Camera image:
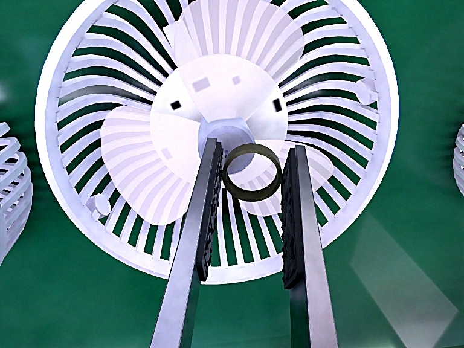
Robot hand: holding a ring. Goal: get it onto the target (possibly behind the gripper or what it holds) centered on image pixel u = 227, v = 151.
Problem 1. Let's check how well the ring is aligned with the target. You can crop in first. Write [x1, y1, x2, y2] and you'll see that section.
[190, 100, 340, 250]
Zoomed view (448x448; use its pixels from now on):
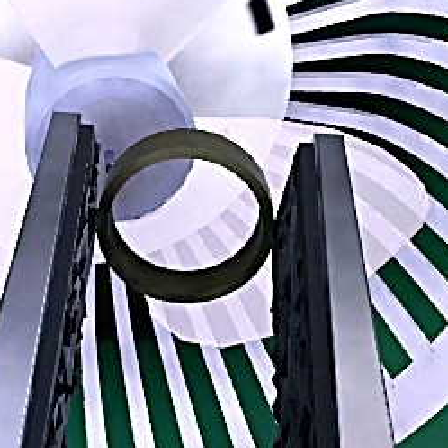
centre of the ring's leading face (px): [185, 207]
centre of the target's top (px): [113, 152]
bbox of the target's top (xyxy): [30, 71, 194, 226]
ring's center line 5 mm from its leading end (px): [184, 222]
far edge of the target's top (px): [137, 221]
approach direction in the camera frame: [-0.12, -0.48, 0.87]
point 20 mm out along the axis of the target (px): [127, 207]
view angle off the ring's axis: 28 degrees
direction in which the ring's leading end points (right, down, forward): [0.08, -0.48, 0.87]
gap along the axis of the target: 10.2 mm
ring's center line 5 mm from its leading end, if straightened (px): [190, 222]
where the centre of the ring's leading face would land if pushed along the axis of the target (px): [174, 180]
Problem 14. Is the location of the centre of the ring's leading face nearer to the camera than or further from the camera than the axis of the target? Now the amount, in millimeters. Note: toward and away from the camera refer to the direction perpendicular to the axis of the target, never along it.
further, 9.1 mm
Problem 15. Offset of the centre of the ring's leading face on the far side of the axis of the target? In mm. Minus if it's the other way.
+9.1
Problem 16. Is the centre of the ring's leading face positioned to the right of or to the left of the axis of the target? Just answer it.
right
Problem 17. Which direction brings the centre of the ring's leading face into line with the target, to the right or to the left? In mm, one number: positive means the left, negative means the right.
+8.7
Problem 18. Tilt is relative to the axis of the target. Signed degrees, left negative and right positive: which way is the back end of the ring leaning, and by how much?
-11°
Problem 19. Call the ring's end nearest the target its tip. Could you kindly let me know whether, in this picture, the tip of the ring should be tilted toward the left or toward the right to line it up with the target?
The tip should be tilted toward the left.
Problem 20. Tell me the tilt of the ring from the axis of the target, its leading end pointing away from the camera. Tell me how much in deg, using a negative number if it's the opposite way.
+4
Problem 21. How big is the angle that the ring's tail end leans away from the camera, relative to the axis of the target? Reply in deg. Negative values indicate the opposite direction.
-4
